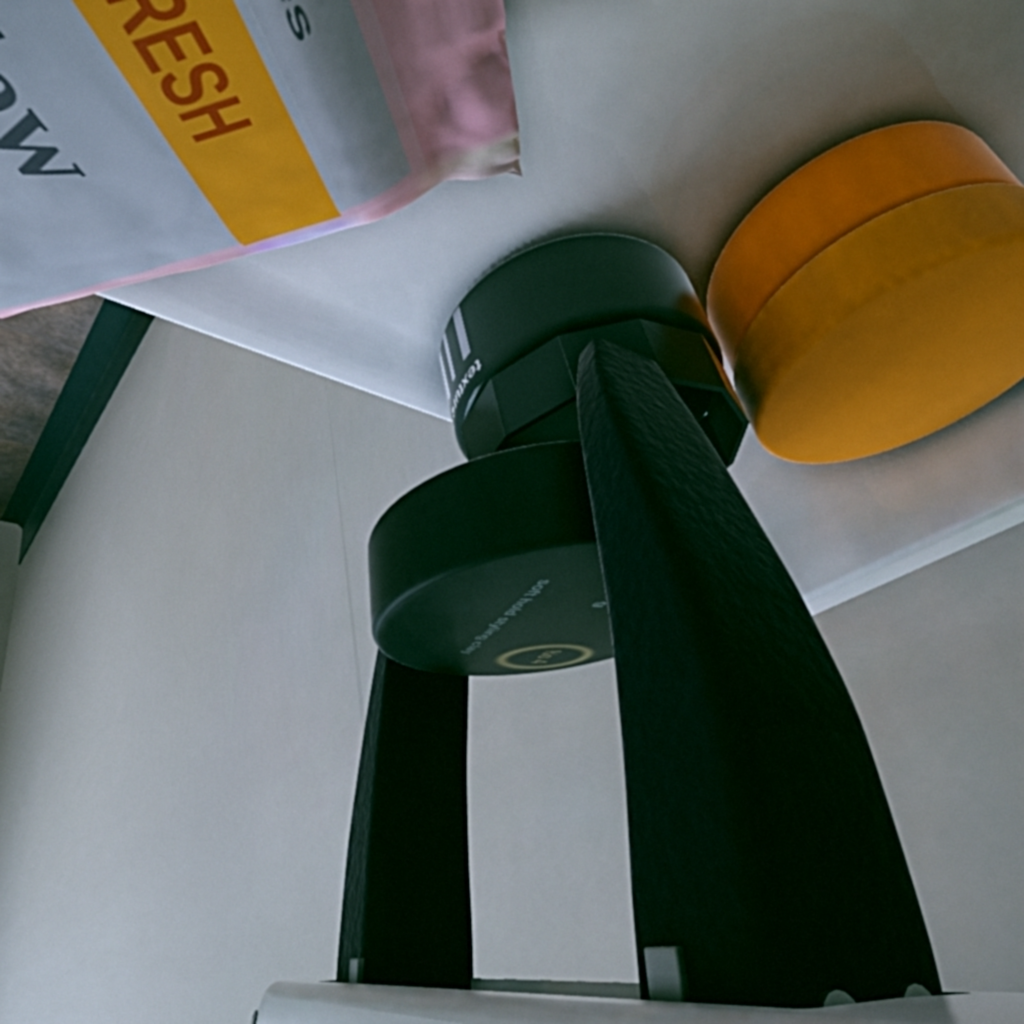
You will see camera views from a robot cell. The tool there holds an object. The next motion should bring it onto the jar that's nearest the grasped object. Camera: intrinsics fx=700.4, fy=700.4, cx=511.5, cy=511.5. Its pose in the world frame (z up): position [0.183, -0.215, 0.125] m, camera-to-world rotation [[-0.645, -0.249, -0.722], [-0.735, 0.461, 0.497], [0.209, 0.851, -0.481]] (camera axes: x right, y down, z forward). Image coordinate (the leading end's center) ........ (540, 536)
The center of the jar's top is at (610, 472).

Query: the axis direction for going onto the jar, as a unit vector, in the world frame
[0.00, 0.00, -1.00]

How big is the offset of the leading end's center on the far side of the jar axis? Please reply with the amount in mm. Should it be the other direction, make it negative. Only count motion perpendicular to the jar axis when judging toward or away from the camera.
-9.8

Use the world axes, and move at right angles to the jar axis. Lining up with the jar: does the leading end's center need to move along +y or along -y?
-y

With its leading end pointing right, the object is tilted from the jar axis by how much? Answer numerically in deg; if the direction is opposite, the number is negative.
4

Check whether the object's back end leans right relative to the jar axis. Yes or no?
No

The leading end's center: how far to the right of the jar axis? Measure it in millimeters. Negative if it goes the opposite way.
-19.0

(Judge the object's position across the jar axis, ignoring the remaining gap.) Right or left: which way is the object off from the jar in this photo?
It's off to the left.

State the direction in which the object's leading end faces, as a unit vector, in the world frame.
[-0.04, -0.06, -1.00]

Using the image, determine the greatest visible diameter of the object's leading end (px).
347 px

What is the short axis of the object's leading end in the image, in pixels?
156 px

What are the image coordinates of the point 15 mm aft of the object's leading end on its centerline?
(552, 601)

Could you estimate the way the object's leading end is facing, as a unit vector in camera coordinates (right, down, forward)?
[-0.14, -0.87, 0.48]

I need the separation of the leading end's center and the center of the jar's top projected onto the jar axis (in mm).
15.6 mm

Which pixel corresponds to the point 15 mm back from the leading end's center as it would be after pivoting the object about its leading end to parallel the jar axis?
(557, 600)

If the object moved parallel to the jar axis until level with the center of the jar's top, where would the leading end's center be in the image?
(524, 476)
